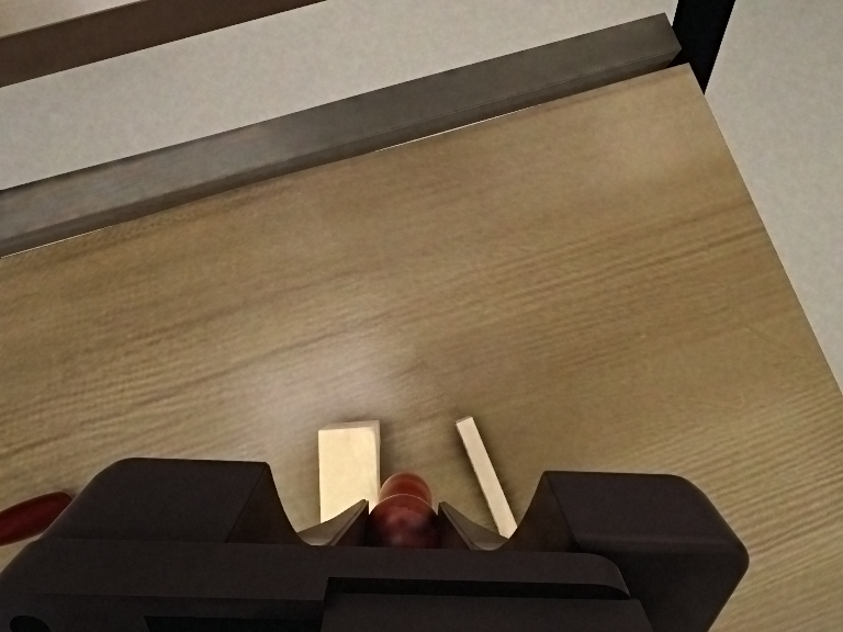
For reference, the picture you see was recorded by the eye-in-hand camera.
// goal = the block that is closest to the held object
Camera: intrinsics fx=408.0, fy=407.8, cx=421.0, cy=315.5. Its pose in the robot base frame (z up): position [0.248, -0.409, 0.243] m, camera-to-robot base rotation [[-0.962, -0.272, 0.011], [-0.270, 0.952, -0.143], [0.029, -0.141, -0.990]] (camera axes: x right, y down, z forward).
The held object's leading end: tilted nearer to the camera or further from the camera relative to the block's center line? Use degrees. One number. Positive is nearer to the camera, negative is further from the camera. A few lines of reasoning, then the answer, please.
Leading end at [405, 498]
50 mm back along its center line: [402, 540]
If it were straight, that would be at [404, 543]
The difference has a component of 2.0 px nearer to the camera
At about 3.16 px/mm, that's 2.0 / 3.16 = 0.6 mm
Its tail end leans asin(0.6 / 50) = 1° that way, so its leading end points further from the camera
Answer: -1
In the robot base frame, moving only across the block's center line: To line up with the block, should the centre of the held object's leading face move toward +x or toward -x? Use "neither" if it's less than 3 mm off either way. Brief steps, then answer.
Move to the right ≈ -26.9 mm, along [-1.00, -0.01, 0.00]
Move further from the camera ≈ 8.6 mm, along [-0.01, 1.00, 0.00]
x: -26.9 × -1.0 + 8.6 × -0.01 = 26.8 mm
Answer: +x
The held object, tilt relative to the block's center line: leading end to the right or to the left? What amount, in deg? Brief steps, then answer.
Leading end at [405, 498]
50 mm back along its center line: [402, 540]
If it were straight, that would be at [404, 543]
The difference has a component of 2.4 px to the left
At about 2.96 px/mm, that's 2.4 / 2.96 = 0.8 mm
Its tail end leans asin(0.8 / 50) = 1° that way, so its leading end points to the right
Answer: Right, 1°
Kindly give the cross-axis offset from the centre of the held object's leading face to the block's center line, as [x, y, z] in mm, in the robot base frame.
[26.8, 8.8, 0.0]
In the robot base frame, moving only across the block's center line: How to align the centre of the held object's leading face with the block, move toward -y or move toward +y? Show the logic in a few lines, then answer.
Move to the right ≈ -26.9 mm, along [-1.00, -0.01, 0.00]
Move further from the camera ≈ 8.6 mm, along [-0.01, 1.00, 0.00]
y: -26.9 × -0.01 + 8.6 × 1.0 = 8.9 mm
Answer: +y
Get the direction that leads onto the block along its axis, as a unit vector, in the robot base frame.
[0.00, 0.00, -1.00]
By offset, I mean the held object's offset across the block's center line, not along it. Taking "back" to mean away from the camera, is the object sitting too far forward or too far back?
too far forward
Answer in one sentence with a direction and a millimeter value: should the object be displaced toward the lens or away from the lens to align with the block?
It should be displaced 8.6 mm away from the lens.
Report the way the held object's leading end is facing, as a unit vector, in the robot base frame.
[-0.02, 0.01, -1.00]
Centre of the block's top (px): [348, 492]
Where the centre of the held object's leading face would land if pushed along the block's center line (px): [406, 489]
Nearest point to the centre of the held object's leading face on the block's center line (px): [343, 501]
